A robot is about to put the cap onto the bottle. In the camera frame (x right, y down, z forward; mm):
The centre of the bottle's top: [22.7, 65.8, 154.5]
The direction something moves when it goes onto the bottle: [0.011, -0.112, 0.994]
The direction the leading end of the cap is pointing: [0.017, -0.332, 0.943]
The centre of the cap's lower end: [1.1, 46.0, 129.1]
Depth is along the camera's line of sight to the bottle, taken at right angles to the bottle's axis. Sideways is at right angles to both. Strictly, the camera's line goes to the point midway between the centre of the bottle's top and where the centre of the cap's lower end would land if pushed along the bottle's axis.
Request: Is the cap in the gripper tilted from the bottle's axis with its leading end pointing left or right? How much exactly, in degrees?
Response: Right, 2.2°

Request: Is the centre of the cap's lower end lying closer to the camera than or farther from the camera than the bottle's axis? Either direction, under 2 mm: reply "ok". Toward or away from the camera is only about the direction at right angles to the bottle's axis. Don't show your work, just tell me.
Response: Closer

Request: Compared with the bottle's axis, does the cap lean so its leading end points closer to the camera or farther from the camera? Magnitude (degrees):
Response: Closer, 12.8°

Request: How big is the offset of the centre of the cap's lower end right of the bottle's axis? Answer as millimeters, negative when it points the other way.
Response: -17.8
